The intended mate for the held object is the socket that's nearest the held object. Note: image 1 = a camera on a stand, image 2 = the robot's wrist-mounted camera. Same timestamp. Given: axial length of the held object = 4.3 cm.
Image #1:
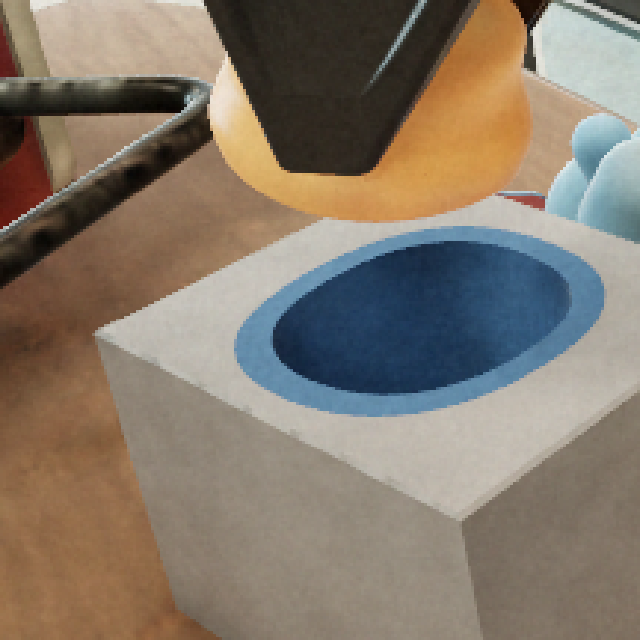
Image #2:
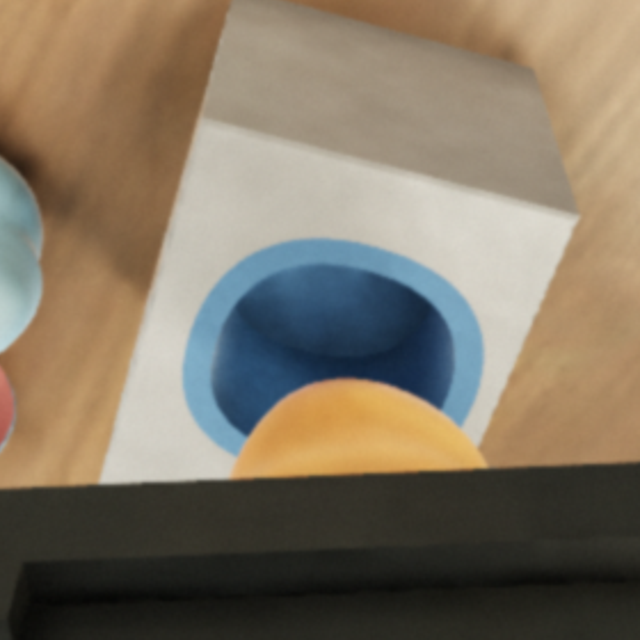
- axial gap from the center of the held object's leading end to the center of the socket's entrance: 27 mm
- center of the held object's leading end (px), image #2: (356, 500)
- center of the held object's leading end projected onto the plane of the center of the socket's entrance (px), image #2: (356, 366)
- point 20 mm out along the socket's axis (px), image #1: (400, 183)
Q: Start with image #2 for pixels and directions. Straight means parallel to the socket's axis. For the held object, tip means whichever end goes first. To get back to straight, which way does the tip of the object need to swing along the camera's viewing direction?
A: Toward the camera
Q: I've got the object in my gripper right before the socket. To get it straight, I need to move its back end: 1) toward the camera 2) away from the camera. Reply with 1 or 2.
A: 2
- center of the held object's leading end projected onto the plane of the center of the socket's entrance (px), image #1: (411, 326)
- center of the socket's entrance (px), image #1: (424, 311)
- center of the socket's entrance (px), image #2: (332, 368)
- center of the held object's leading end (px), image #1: (376, 147)
